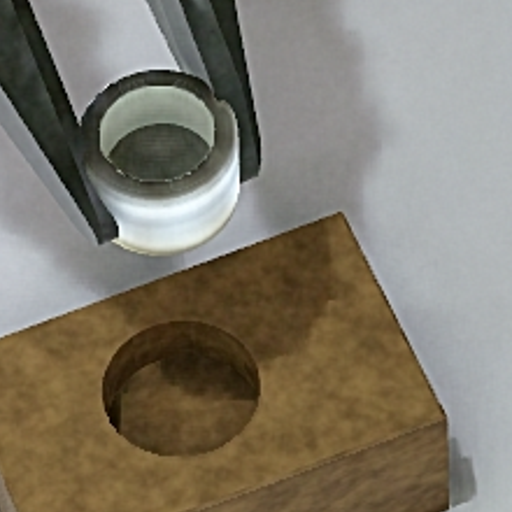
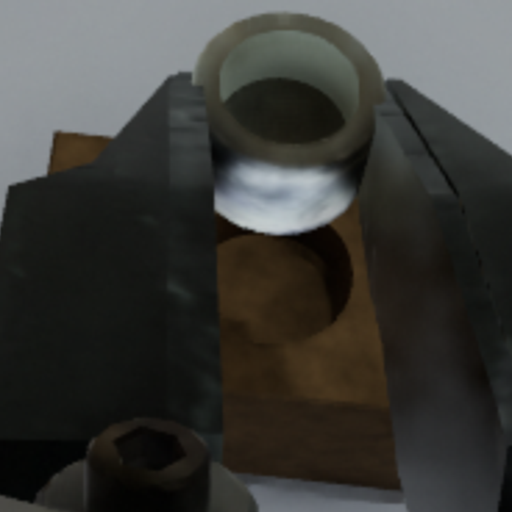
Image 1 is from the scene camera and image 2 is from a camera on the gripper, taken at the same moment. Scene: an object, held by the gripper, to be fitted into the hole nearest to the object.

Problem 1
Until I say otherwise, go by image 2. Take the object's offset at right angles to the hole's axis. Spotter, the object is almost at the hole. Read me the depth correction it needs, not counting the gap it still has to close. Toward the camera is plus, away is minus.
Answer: -5.3 mm
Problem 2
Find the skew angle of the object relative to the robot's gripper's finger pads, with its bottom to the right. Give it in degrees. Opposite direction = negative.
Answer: 0
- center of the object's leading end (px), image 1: [163, 199]
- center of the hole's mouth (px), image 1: [180, 388]
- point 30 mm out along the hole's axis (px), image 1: [160, 229]
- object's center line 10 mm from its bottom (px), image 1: [158, 142]
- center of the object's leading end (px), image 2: [275, 167]
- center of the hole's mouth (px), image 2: [271, 270]
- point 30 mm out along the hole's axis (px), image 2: [308, 97]
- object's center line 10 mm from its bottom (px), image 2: [287, 98]
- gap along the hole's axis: 26.7 mm
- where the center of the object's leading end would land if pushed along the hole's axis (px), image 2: [246, 313]
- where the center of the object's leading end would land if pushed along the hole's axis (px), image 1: [181, 341]
